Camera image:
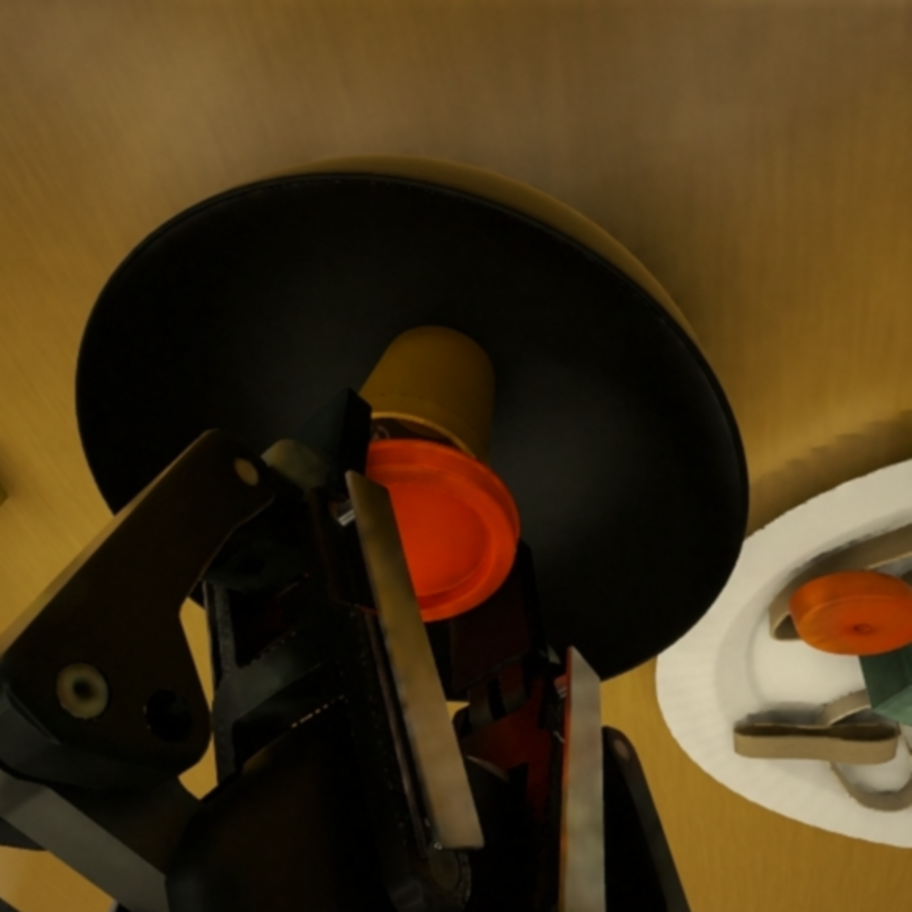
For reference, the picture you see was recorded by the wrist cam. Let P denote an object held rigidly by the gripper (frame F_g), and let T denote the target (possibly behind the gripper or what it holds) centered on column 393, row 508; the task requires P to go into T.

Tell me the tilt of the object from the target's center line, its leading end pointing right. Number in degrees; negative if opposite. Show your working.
Leading end at [404, 528]
10 mm back along its center line: [403, 561]
If it were straight, that would be at [394, 560]
The difference has a component of 8.8 px right
At about 4.63 px/mm, that's 8.8 / 4.63 = 1.9 mm
Its rear end leans asin(1.9 / 10) = 11° that way, so its leading end points left
Final answer: -11
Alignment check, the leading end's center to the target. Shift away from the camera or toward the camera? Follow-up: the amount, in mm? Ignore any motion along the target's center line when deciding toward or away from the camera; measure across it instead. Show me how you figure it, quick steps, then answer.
Leading end at [404, 528], target at [393, 508]
Gap along the axis ≈ 21.8 mm
Pushed straight in, it lands at [422, 467]
Its miss has a component of 48.0 px toward the camera
Scale that way ≈ 2.88 px/mm
Offset = 48.0 / 2.88 = 16.7 mm
Final answer: Away, 16.7 mm
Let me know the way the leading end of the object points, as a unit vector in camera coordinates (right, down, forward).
[0.01, -0.69, 0.73]
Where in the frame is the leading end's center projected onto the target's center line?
[373, 569]
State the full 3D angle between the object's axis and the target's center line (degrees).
11°
